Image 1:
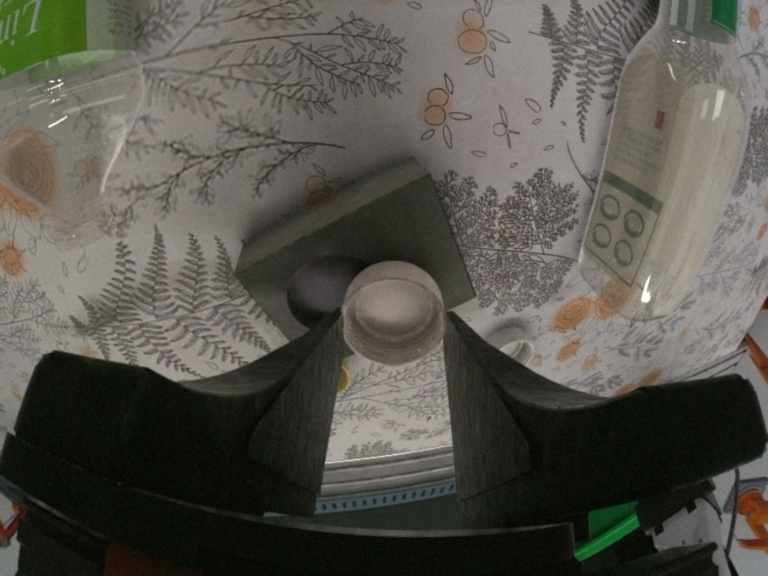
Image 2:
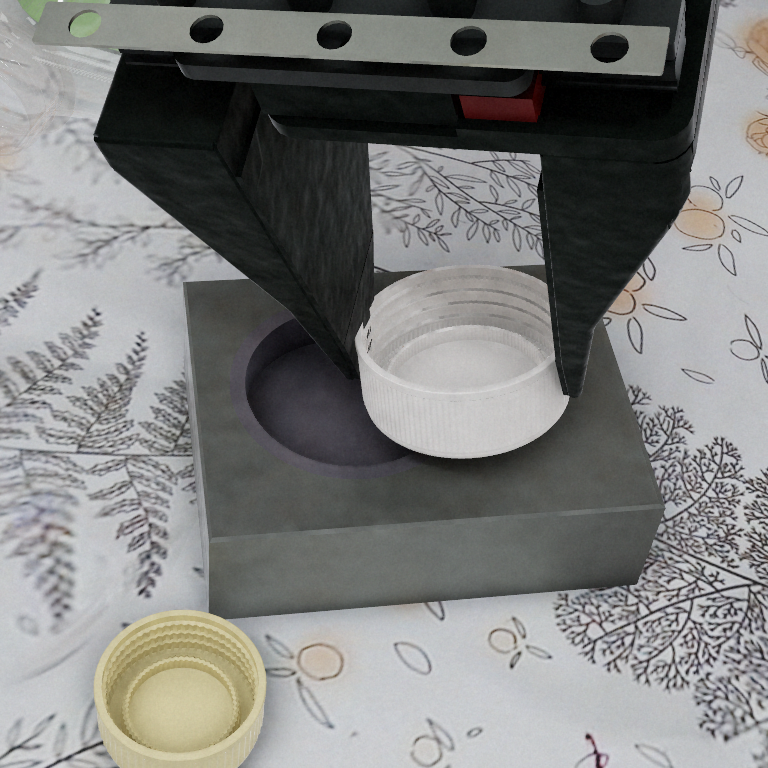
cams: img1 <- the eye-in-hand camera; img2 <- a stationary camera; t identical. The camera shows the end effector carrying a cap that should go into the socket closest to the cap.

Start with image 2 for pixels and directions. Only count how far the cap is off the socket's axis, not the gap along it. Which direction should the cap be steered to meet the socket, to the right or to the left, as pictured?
It should be steered to the left.

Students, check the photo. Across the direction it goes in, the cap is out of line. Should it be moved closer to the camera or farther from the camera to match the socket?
Farther

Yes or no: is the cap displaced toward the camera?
Yes

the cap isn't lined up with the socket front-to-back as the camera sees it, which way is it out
forward, toward the camera

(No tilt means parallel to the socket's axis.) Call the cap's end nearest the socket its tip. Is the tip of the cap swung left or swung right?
It's swung right.

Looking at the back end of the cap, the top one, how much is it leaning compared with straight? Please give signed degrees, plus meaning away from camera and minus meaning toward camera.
+10°

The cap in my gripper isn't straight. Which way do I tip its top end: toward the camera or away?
Toward the camera.
